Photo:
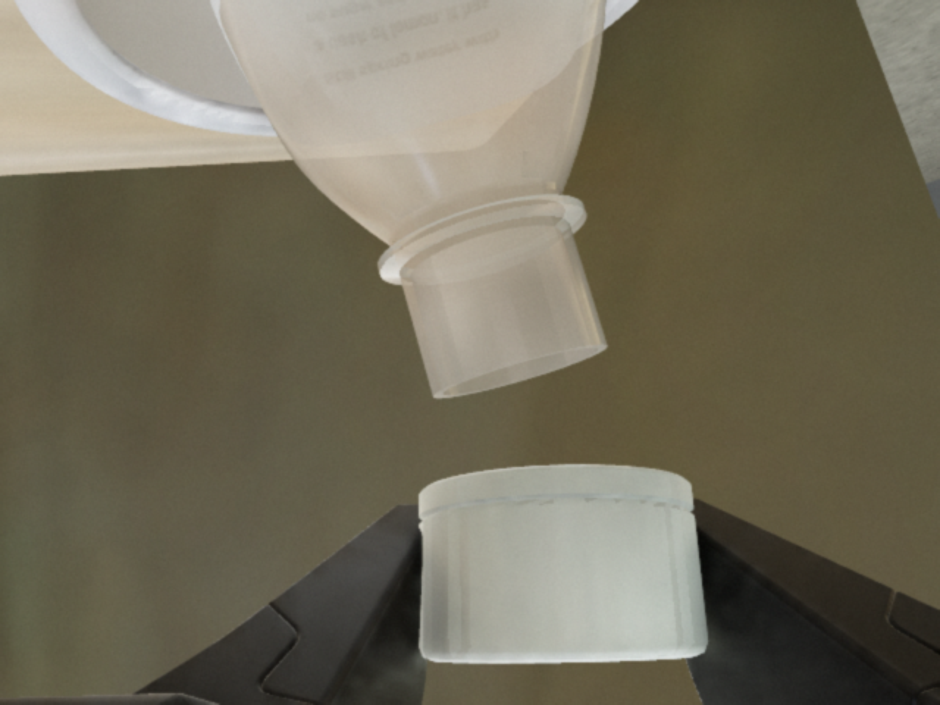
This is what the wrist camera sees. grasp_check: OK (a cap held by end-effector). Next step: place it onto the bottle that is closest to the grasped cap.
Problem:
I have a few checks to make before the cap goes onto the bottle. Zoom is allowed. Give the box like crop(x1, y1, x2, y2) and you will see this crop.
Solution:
crop(320, 130, 860, 670)
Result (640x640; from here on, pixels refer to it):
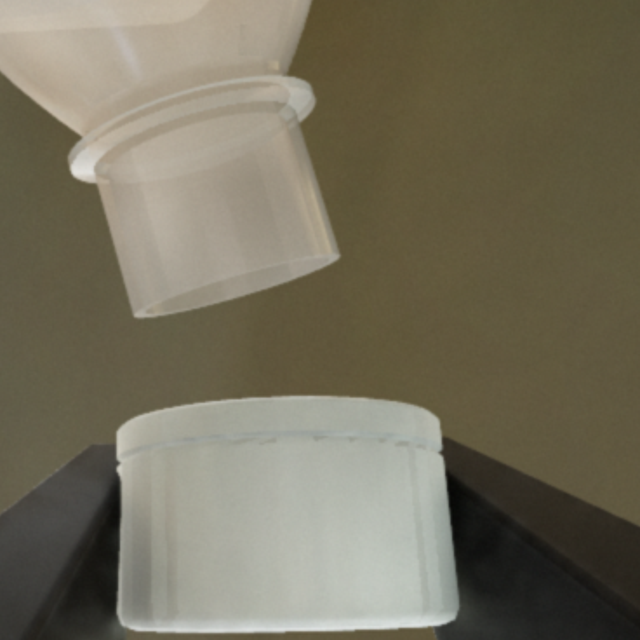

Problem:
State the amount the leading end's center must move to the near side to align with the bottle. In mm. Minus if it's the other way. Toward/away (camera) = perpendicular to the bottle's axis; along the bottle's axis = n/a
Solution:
-11

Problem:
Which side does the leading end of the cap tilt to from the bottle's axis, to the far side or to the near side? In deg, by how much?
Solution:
far side, 11.8 degrees

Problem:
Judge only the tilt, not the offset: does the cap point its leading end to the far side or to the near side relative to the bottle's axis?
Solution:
far side

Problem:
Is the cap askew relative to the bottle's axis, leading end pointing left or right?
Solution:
right

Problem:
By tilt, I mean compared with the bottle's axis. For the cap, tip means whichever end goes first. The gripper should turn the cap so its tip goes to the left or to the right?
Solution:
So the tip goes to the left.

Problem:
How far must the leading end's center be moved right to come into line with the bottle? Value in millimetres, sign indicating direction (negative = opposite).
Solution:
0

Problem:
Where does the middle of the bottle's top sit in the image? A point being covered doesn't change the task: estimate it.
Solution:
(236, 287)

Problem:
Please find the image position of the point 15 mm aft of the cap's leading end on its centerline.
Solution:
(283, 581)

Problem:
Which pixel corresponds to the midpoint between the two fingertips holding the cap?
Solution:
(251, 486)

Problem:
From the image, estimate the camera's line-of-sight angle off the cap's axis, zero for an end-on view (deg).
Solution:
80.7 degrees

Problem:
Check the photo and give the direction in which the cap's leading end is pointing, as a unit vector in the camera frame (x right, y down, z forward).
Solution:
[-0.02, -0.94, 0.33]

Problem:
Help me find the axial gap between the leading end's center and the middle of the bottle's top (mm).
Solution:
16 mm

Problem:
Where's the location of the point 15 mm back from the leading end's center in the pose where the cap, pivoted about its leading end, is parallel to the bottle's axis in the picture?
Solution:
(318, 573)
